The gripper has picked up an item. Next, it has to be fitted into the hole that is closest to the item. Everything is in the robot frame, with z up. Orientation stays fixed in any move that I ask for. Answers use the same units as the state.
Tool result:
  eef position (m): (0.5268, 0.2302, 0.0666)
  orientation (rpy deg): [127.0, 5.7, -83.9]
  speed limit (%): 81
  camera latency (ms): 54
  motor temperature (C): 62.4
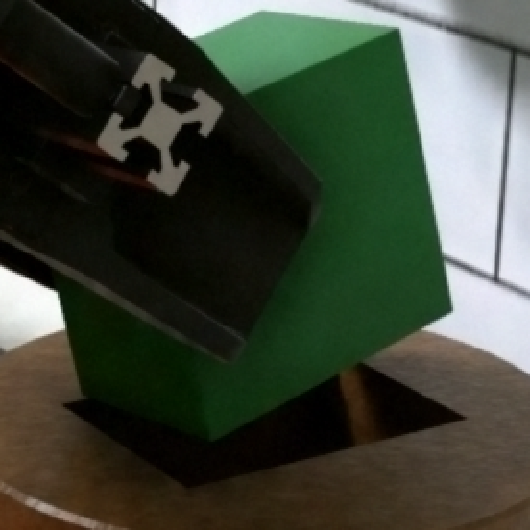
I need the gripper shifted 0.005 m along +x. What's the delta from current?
(0.0050, 0.0000, 0.0000)
